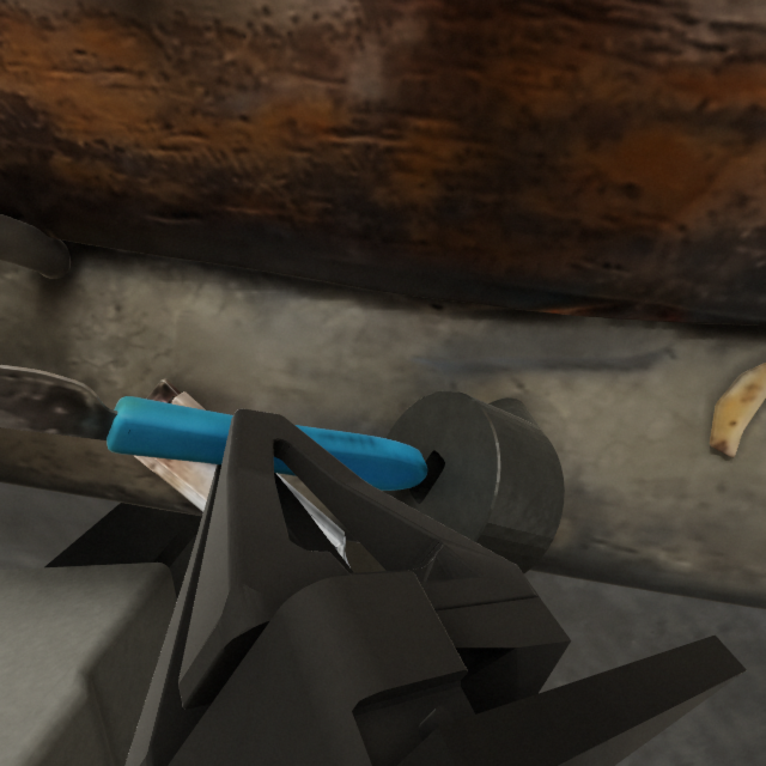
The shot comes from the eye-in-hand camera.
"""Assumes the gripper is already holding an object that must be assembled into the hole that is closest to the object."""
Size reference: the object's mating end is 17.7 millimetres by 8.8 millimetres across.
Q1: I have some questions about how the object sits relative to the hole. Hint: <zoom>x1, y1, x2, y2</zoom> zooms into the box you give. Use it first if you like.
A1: <zoom>320, 390, 500, 570</zoom>
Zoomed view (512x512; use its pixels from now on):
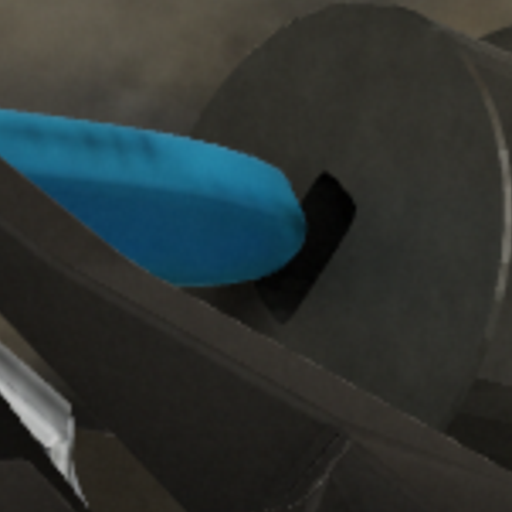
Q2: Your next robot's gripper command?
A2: Tilt the object's tail end 6° toward the top of the picture, pivoting on its leading end. Roll it 16° anticlockwise, as seen from its tail end. Move the object 1.4 mm toward the bottom of the picture and 1.7 mm toward the viewer. Then guide it straight in.
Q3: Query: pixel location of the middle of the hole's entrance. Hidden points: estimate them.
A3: [304, 247]
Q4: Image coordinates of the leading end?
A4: [287, 230]
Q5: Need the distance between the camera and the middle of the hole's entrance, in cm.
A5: 18.7 cm
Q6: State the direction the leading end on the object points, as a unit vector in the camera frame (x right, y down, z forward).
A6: [0.78, 0.21, 0.60]
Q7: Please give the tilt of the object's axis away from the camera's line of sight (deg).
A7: 48°
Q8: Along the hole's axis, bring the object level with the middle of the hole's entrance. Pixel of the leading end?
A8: [298, 233]
